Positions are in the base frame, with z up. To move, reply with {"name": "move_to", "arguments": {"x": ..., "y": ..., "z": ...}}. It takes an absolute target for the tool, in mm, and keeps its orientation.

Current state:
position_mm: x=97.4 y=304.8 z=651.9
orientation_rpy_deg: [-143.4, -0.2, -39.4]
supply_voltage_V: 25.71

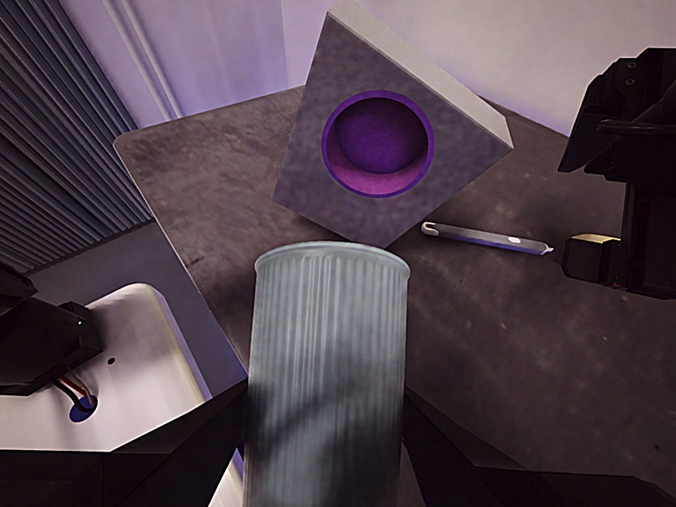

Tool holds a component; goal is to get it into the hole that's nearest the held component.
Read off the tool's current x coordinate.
97.4
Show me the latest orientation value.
[-143.4, -0.2, -39.4]
